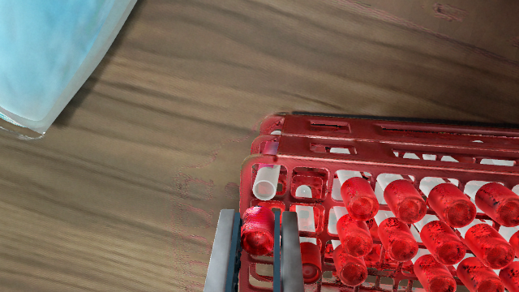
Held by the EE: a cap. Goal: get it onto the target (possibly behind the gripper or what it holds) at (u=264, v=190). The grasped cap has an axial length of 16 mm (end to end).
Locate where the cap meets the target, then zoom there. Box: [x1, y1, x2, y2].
[200, 130, 320, 250]
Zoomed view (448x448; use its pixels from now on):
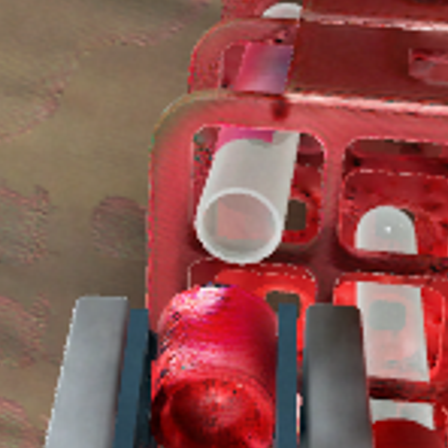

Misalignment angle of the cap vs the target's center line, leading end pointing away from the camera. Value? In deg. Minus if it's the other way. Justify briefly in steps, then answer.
Leading end at (219, 334)
10 mm back along its center line: (215, 386)
If it were straight, that would be at (207, 384)
The difference has a component of 0.2 px away from the camera
At about 7.55 px/mm, that's 0.2 / 7.55 = 0.0 mm
Its tail end leans asin(0.0 / 10) = 0° that way
=> 0

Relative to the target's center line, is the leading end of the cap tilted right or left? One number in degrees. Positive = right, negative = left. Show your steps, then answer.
Leading end at (219, 334)
10 mm back along its center line: (215, 386)
If it were straight, that would be at (207, 384)
The difference has a component of 8.9 px right
At about 9.1 px/mm, that's 8.9 / 9.1 = 1.0 mm
Its tail end leans asin(1.0 / 10) = 6° that way, so its leading end points left
=> -6

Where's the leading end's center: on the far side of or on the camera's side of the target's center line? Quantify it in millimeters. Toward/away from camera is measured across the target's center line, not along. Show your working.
Leading end at (219, 334), target at (238, 226)
Gap along the axis ≈ 18.3 mm
Pushed straight on, it lands at (238, 255)
Its miss has a component of 28.7 px away from the camera
Scale that way ≈ 6.82 px/mm
Offset = 28.7 / 6.82 = 4.2 mm
=> Far side, 4.2 mm
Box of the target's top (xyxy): [194, 186, 283, 265]
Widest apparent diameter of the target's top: 89 px
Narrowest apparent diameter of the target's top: 78 px
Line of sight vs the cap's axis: 34°
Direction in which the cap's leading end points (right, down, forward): [0.04, -0.40, 0.92]
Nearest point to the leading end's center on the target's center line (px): (219, 302)
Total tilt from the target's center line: 6°
